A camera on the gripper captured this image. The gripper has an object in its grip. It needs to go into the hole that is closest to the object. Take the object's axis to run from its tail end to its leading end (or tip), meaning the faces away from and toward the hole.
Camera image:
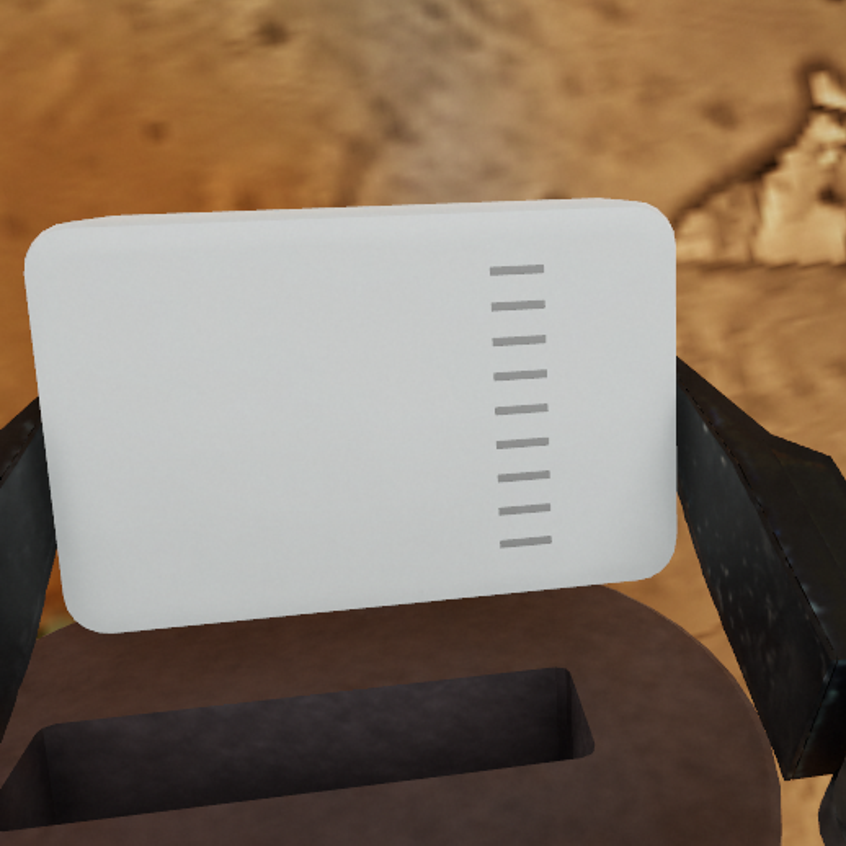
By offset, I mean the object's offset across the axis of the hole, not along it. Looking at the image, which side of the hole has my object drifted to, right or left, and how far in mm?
Right, 13 mm

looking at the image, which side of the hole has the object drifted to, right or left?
right
